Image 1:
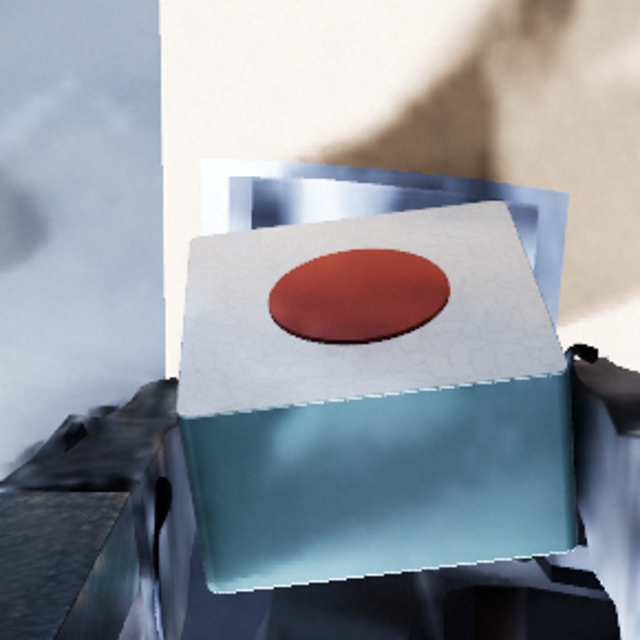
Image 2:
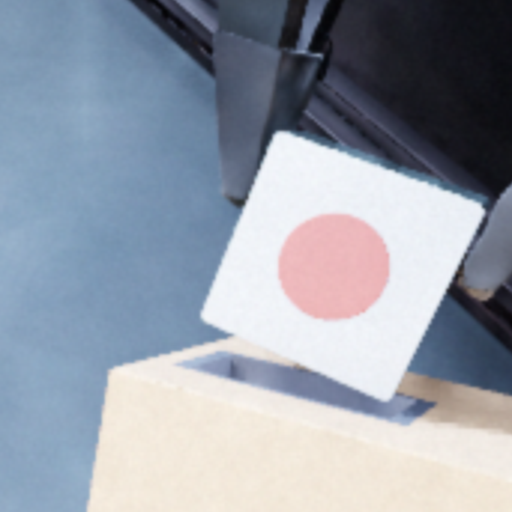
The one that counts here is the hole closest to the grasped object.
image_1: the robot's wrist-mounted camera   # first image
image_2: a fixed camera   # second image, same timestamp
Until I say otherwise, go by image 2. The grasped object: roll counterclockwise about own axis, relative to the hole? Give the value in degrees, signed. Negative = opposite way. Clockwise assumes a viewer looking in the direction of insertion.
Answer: 8
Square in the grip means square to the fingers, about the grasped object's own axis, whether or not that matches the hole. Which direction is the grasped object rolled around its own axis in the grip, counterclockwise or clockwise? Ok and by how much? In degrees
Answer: Counterclockwise, 5 degrees
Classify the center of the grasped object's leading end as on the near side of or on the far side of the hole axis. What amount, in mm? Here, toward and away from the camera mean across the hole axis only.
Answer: Far side, 0.2 mm
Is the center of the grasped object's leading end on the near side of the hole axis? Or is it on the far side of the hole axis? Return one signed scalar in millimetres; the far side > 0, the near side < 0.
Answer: 0.2
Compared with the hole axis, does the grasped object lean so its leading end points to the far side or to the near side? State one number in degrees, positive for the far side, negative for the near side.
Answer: 5
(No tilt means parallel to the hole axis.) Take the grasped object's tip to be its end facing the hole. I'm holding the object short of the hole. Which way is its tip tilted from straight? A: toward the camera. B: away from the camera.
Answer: B
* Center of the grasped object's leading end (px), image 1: [356, 295]
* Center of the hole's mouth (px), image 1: [377, 270]
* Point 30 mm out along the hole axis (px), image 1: [334, 403]
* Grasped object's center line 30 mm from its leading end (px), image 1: [376, 450]
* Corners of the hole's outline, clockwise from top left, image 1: [227, 170], [539, 200], [525, 368], [227, 335]
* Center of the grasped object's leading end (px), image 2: [302, 349]
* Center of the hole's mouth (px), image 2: [303, 383]
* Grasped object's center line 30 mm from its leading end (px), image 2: [370, 196]
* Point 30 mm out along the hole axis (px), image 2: [337, 223]
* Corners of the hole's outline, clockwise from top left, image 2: [189, 367], [234, 354], [418, 400], [389, 420]
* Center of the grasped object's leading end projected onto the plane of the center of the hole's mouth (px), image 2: [295, 382]
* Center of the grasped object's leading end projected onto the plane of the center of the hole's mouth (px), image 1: [364, 271]
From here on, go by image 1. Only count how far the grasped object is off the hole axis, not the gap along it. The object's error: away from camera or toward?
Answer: Away from the camera.
